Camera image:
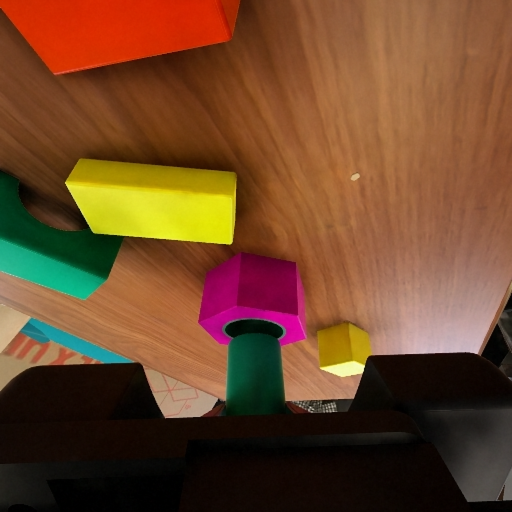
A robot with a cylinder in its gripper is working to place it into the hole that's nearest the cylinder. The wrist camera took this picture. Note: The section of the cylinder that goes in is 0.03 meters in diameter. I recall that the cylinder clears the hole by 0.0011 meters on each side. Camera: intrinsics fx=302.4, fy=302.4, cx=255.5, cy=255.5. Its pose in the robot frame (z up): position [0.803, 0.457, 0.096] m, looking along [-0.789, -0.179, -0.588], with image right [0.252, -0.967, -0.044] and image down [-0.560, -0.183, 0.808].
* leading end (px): (254, 344)
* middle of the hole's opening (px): (254, 331)
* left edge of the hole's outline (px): (224, 330)
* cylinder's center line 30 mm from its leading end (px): (255, 401)
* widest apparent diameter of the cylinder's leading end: 53 px
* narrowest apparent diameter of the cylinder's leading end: 24 px
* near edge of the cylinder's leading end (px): (254, 332)
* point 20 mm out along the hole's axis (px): (252, 369)
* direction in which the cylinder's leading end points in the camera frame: [-0.02, -0.74, 0.67]
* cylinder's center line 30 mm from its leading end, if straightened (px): (251, 402)
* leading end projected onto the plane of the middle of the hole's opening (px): (254, 337)

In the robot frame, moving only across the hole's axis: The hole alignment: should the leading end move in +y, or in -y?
+y

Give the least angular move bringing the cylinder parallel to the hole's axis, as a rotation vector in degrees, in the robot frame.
[-2, -7, 0]

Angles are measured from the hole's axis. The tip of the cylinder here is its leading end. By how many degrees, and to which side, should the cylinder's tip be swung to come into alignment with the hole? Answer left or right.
3 degrees, right

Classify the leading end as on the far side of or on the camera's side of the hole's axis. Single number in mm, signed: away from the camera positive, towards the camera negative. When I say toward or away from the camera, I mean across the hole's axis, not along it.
9.1

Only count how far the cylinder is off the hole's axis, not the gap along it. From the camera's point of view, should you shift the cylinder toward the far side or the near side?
The near side

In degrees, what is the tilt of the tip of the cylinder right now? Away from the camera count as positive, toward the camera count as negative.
+6°

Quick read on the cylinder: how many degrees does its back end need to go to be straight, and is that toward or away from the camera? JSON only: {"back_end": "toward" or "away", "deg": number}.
{"back_end": "away", "deg": 6}

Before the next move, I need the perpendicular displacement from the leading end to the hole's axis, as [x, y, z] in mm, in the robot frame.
[8.7, 2.6, 0.0]
